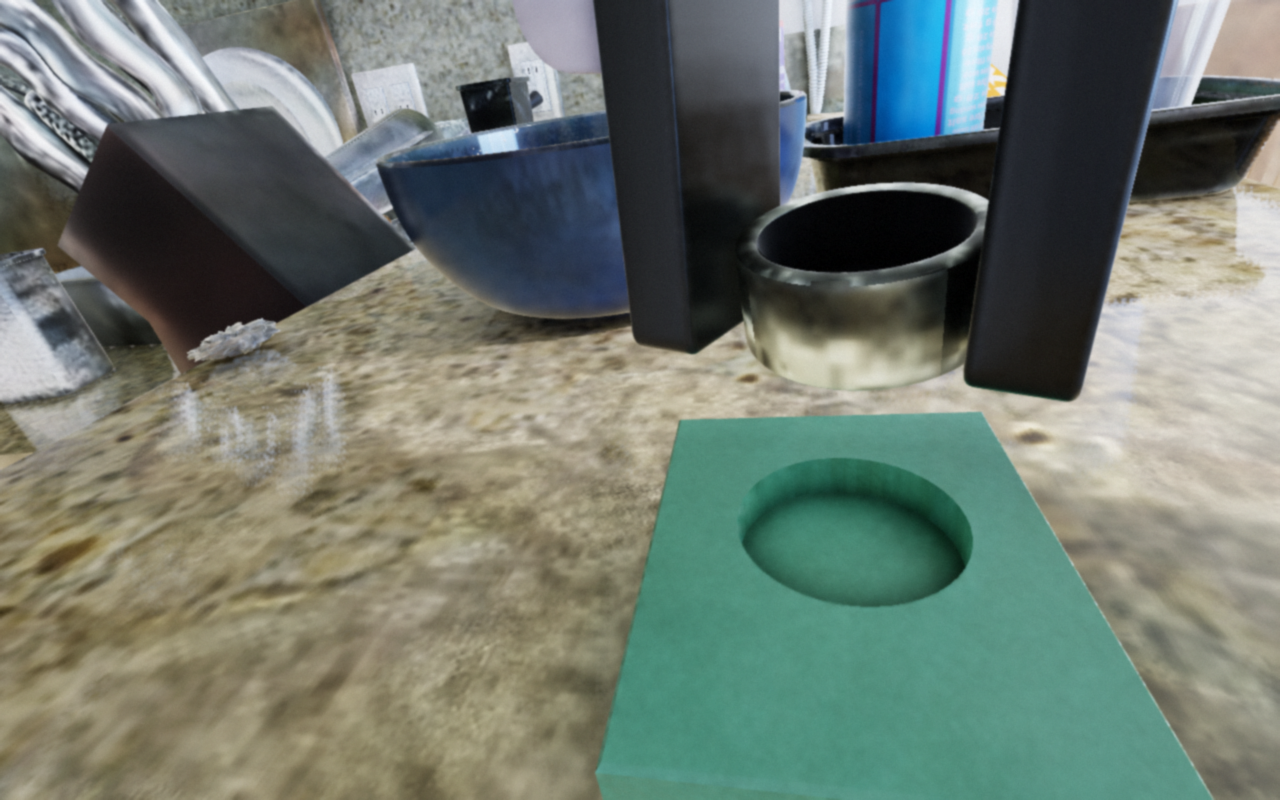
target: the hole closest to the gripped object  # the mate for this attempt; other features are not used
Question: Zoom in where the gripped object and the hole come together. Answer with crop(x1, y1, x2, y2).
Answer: crop(550, 70, 1280, 800)
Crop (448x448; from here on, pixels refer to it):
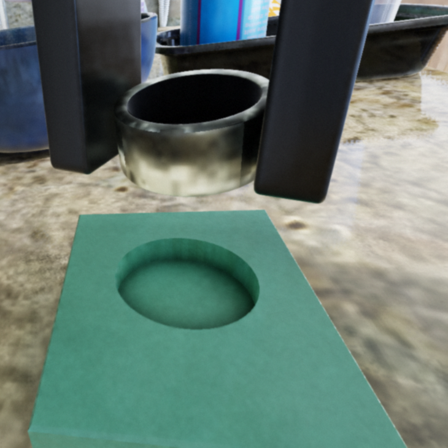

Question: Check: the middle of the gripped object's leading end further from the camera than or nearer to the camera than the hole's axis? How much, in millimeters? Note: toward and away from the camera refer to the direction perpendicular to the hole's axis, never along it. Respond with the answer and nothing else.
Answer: Nearer, 5 mm

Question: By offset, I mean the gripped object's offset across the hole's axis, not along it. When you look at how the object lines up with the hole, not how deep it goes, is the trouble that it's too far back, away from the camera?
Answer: No

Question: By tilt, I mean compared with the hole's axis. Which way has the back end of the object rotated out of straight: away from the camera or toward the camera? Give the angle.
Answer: Toward the camera, 7.6°

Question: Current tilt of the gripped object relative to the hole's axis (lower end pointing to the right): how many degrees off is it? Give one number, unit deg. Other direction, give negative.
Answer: 2.3
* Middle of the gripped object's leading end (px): [191, 157]
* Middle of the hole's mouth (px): [182, 276]
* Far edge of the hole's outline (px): [184, 238]
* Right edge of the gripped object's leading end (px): [270, 153]
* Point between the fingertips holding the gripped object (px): [183, 161]
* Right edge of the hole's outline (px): [259, 283]
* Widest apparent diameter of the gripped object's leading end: 151 px
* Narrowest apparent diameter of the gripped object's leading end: 72 px
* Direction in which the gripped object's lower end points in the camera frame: [0.21, 0.80, 0.56]
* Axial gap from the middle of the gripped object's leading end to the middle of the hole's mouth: 30 mm
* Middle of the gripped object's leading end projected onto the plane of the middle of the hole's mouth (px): [186, 292]
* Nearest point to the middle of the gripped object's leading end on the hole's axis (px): [186, 146]
